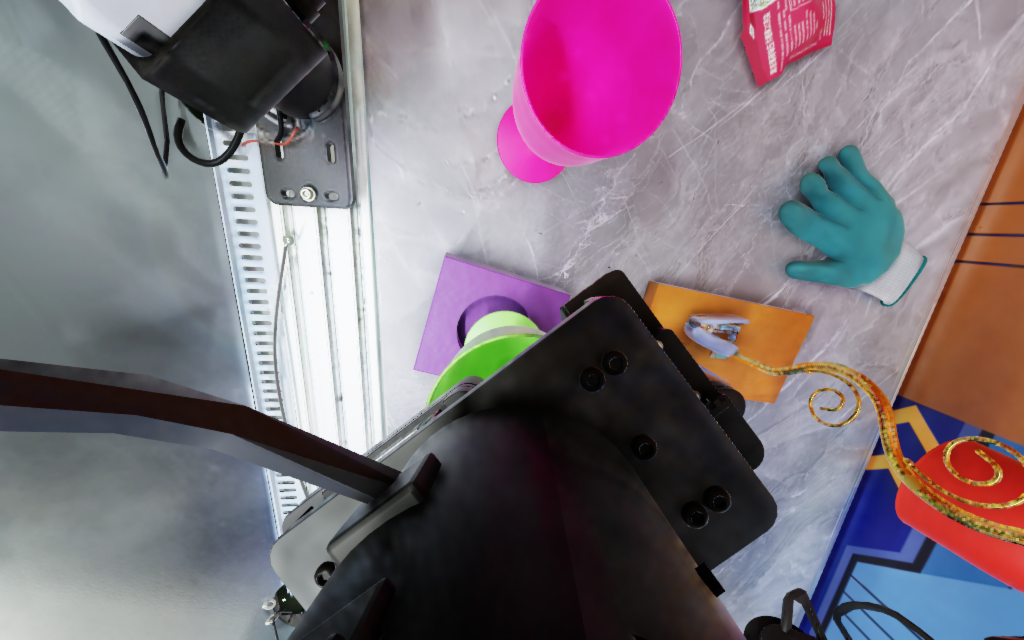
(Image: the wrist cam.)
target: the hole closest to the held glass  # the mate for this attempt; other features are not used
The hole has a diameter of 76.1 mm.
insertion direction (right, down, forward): [-0.14, -0.29, 0.95]
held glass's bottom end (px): (504, 351)
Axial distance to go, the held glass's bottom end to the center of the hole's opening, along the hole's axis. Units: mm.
Unclear from this far: probably 14 to 48 mm. A closer look would settle it.
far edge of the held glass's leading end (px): (515, 389)
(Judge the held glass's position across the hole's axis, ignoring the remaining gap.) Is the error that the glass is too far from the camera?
Yes
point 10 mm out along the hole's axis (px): (495, 335)
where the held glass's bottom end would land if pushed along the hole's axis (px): (501, 339)
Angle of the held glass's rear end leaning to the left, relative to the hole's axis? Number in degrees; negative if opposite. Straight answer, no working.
1
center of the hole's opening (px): (495, 332)
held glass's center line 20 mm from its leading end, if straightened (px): (507, 360)
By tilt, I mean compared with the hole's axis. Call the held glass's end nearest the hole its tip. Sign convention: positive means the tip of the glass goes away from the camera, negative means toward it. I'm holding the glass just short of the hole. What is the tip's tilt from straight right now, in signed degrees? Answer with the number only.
11
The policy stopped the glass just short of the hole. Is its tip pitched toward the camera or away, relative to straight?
Its tip is pitched away from the camera.
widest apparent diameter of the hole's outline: 76 px
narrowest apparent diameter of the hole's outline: 71 px
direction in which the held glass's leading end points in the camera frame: [-0.06, -0.11, 0.99]
